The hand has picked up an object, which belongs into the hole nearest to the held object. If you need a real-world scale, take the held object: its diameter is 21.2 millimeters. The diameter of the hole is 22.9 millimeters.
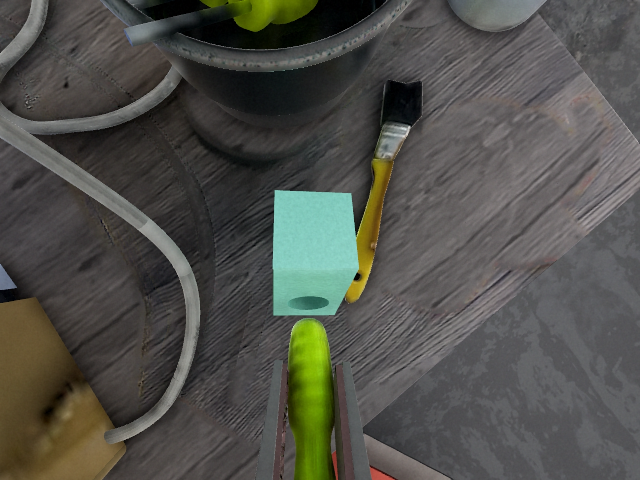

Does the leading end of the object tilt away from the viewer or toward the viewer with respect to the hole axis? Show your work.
If it were straight, the object would be seen about 75° from end-on
It's seen about 60° from end-on
Its tail end leans 75 - 60 = 15° toward the viewer, so its leading end points away from the viewer
Final answer: away

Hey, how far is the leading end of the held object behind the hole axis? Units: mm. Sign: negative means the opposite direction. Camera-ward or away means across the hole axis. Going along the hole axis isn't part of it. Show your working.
Leading end at (307, 322), hole at (308, 303)
Gap along the axis ≈ 11.2 mm
Pushed straight in, it lands at (307, 301)
Its miss has a component of 1.8 px toward the viewer
Scale that way ≈ 0.6 px/mm
Offset = 1.8 / 0.6 = 3.0 mm
Final answer: -3.0

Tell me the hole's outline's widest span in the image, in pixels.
42 px

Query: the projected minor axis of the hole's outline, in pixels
13 px

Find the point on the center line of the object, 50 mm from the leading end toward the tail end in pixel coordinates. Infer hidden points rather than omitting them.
(312, 427)

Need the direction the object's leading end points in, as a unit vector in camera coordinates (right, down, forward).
[-0.06, -0.72, 0.69]

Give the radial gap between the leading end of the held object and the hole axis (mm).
3.1 mm
